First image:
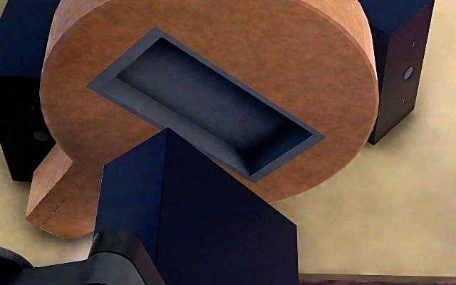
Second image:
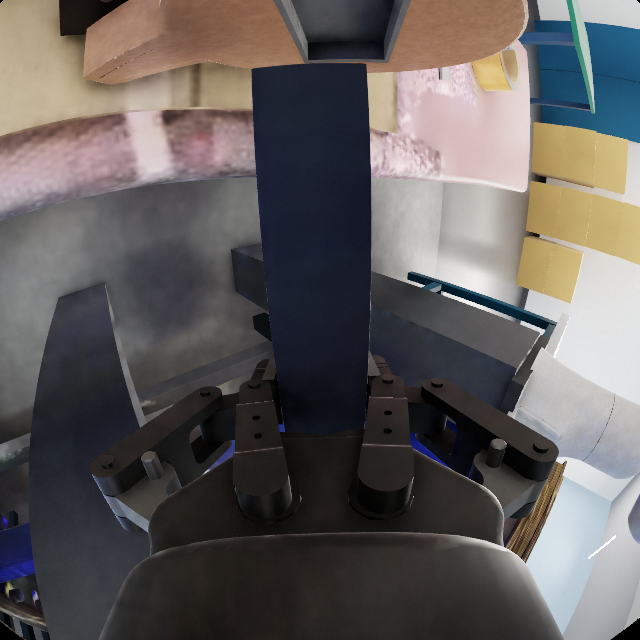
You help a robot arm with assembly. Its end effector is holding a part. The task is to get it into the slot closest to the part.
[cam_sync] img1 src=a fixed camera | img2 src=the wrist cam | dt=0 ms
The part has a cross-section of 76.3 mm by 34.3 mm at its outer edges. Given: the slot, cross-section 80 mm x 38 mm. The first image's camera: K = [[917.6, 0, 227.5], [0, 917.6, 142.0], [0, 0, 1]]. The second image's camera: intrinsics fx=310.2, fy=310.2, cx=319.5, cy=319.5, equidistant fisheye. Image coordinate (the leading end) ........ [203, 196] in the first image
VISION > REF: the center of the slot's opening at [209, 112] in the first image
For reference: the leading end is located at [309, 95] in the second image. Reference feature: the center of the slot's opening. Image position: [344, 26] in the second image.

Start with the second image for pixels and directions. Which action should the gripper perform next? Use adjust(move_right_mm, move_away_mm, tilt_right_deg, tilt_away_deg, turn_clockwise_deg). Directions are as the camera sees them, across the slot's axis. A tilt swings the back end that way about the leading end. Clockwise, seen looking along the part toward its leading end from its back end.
adjust(14.3, -12.1, -1, 2, -7)
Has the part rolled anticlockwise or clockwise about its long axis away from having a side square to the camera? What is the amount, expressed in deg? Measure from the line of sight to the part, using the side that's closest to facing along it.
0°
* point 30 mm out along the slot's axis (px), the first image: [207, 171]
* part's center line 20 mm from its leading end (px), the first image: [201, 237]
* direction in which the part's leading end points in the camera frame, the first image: [0.02, -0.74, 0.67]
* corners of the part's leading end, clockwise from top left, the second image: [250, 67], [366, 62], [343, 113], [277, 116]
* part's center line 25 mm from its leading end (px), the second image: [312, 151]
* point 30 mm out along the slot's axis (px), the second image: [346, 93]
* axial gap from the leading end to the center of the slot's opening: 27.7 mm
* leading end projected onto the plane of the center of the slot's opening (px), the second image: [308, 38]
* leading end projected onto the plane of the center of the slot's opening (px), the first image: [205, 142]
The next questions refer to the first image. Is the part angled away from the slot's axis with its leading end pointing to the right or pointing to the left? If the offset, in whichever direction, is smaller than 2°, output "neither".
neither
